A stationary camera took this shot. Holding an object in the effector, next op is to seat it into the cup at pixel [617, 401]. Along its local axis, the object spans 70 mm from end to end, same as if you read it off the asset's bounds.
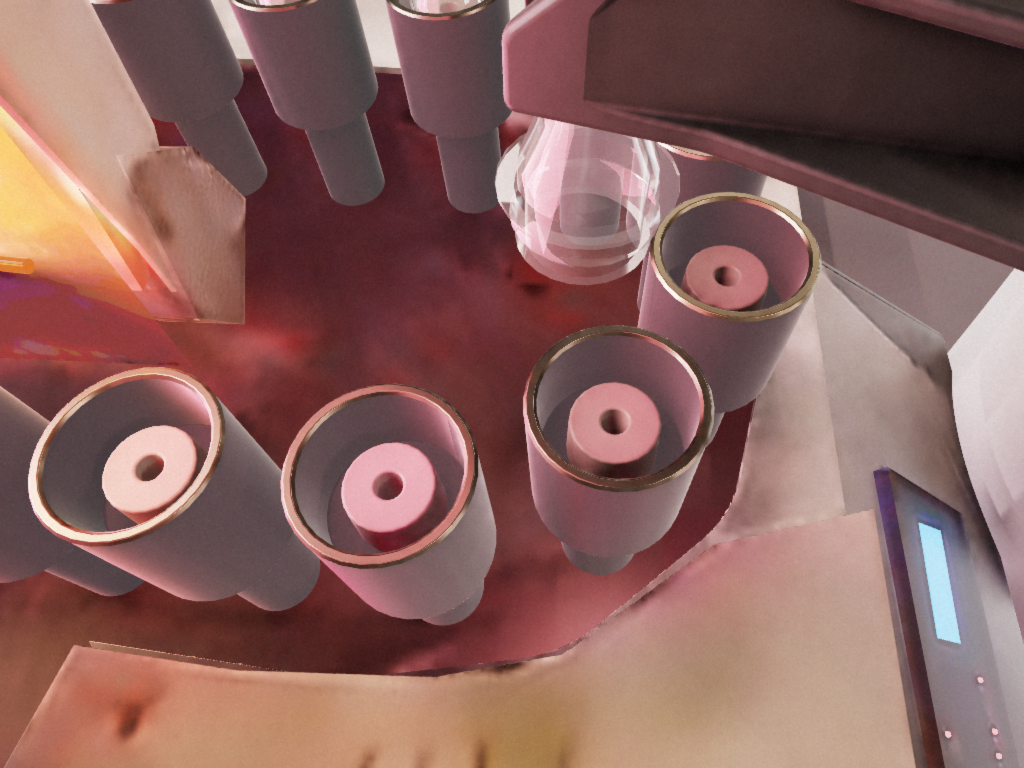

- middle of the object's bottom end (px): (582, 233)
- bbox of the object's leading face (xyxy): [515, 186, 649, 285]
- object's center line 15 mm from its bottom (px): (587, 170)
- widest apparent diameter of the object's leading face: 135 px
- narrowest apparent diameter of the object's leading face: 99 px
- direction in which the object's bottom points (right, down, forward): [0.03, 0.53, 0.85]
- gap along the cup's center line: 27.6 mm
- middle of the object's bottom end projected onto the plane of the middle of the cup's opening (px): (579, 319)
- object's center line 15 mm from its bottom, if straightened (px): (584, 172)

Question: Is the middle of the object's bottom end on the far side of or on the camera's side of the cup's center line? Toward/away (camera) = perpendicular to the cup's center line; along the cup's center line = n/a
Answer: far side

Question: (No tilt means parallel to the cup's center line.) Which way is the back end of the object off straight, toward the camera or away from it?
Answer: Away from the camera, by 2.1°.

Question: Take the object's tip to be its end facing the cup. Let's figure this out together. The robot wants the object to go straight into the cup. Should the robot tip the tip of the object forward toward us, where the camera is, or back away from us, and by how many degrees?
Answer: Back away from us, 2.1 degrees.

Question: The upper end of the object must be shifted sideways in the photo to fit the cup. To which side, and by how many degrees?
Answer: Left, 1.9°

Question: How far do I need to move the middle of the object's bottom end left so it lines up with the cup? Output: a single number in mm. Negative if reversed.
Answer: -9.4
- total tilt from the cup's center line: 2.8°
